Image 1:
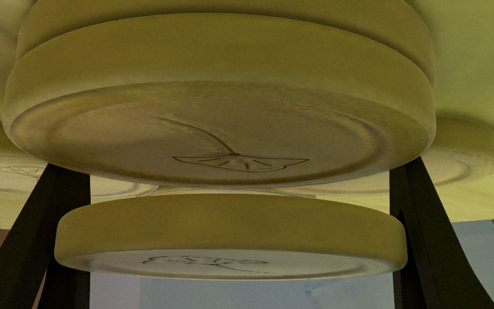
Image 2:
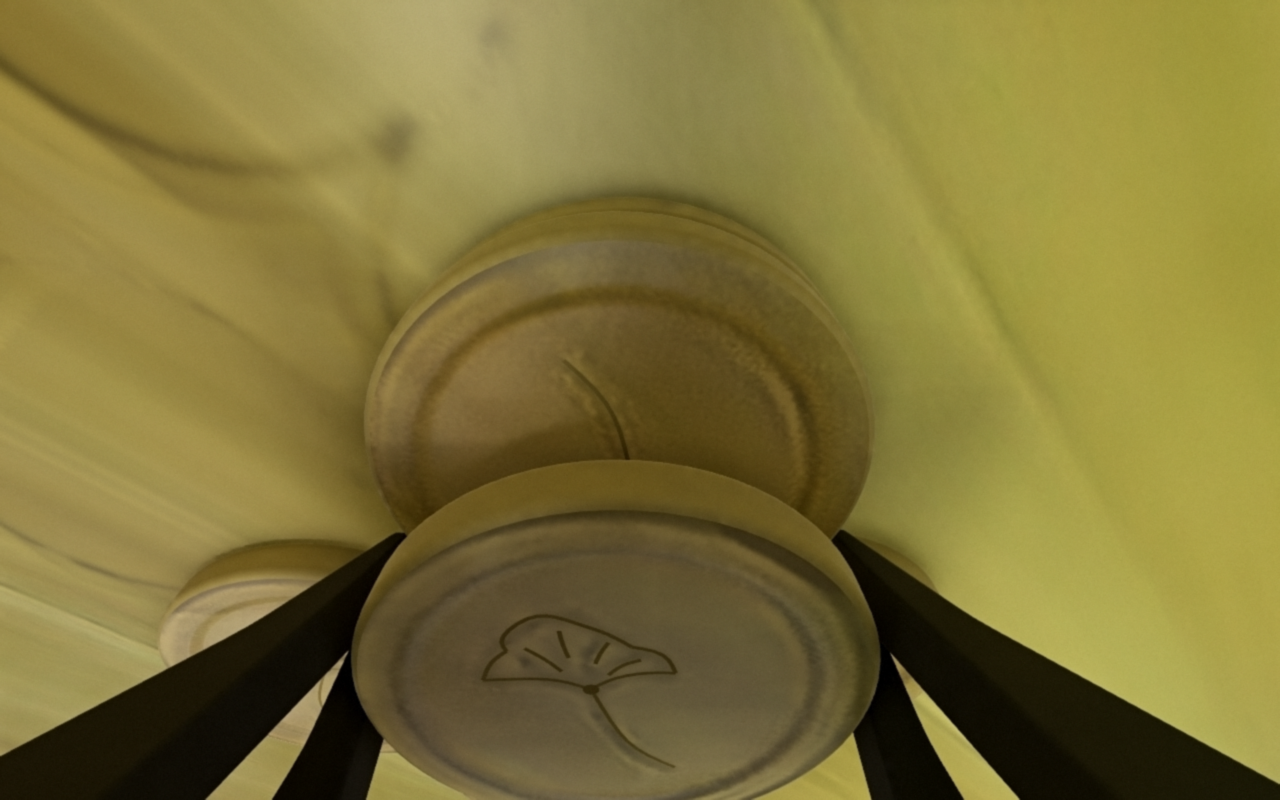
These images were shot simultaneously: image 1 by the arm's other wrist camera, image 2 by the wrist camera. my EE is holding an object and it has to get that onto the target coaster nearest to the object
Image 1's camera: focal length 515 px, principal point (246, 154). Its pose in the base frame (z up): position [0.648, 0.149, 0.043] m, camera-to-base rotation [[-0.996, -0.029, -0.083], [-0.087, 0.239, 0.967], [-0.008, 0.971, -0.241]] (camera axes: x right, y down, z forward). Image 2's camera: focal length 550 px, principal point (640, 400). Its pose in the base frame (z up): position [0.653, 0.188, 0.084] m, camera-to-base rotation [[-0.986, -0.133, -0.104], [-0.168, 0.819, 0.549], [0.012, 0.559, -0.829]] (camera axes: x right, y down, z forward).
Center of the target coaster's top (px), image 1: (223, 154)
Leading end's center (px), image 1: (232, 230)
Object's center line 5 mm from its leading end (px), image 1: (232, 251)
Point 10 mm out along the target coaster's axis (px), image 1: (222, 205)
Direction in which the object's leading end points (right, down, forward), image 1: [0.01, -0.95, 0.30]
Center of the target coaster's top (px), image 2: (622, 480)
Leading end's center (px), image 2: (619, 648)
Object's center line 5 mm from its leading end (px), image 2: (618, 676)
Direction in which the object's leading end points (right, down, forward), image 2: [-0.01, -0.50, 0.86]
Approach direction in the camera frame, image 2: [-0.01, -0.56, 0.83]
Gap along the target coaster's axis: 12.2 mm
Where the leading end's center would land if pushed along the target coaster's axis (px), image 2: (620, 586)
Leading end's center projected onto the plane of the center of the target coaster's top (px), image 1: (233, 180)
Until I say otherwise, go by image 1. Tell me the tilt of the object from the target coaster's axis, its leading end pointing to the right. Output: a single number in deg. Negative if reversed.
0
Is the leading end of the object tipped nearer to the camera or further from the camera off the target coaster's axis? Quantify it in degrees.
4 degrees further
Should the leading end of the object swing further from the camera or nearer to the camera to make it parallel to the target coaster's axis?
Nearer
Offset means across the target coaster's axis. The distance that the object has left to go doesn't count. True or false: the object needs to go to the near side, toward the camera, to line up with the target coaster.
True
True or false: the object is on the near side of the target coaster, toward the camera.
False
